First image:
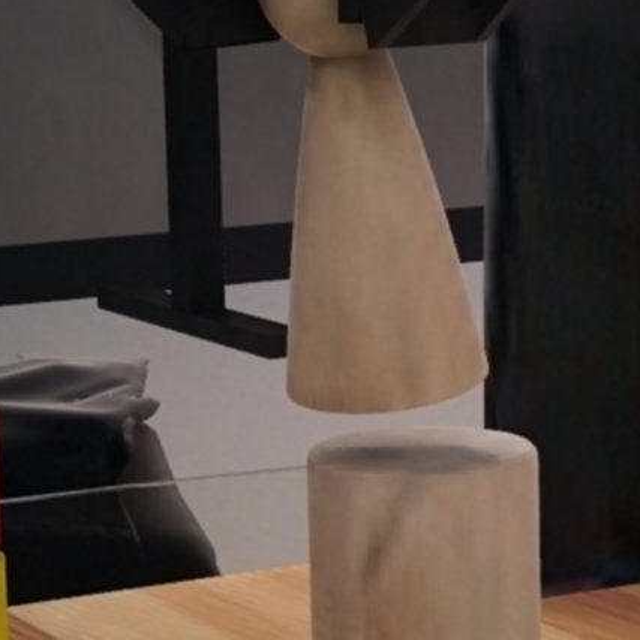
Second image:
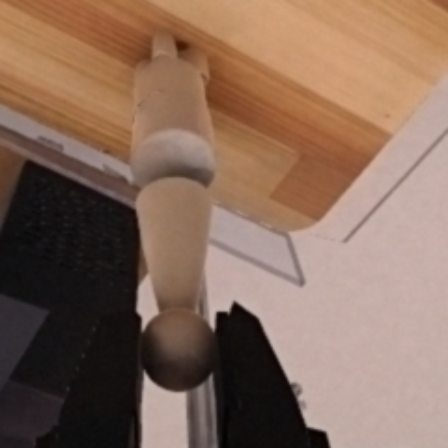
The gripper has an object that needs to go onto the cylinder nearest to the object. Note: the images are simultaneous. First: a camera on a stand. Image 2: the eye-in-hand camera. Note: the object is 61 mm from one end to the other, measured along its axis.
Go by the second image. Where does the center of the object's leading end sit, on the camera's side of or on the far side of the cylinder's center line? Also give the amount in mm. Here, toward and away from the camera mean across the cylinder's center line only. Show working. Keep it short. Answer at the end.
The second image: leading end at (174, 204), cylinder at (173, 168)
The first image: leading end at (387, 380), cylinder at (422, 445)
Let g be the gap along the axis, d the offset away from the second image's camera, and s the offset to the right in the second image
s ≈ -0.2 mm
In the second image it looks 11.7 mm out along the axis: 0.55 g + 0.84 d = 11.7
In the first image it looks 8.1 mm out along the axis: 0.98 g - 0.17 d - 0.1 s = 8.1
Solving: g = 9.6 mm, d = 7.7 mm
Answer: Far side, 7.7 mm
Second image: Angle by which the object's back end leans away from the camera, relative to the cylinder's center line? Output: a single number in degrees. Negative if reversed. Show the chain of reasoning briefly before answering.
If it were straight, the object would be seen about 37° from end-on
It's seen about 47° from end-on
Its back end leans 47 - 37 = 10° away from the camera, so its leading end points towards the camera
Answer: 10
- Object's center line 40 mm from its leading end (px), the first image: (350, 60)
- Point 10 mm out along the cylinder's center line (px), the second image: (174, 185)
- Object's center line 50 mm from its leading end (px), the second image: (178, 346)
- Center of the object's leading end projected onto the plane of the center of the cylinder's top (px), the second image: (173, 187)
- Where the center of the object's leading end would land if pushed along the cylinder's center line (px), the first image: (389, 456)
